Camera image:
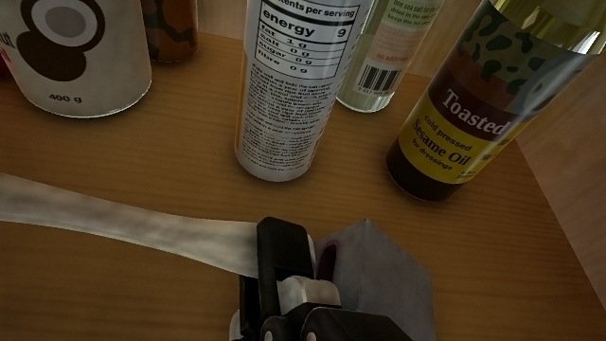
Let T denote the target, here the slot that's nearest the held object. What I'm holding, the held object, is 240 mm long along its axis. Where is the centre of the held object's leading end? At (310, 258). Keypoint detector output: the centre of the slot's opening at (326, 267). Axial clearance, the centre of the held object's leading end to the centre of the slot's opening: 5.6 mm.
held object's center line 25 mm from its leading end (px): (260, 251)
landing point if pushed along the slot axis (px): (319, 265)

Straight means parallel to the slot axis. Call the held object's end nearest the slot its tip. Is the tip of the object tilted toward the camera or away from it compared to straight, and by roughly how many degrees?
Away from the camera, 11.2°

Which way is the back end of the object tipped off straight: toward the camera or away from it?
The back end is tipped toward the camera.
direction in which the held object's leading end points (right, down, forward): [0.78, 0.26, 0.56]

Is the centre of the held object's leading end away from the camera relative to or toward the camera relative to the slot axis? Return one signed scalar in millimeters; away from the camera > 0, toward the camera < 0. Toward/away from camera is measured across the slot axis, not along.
5.4
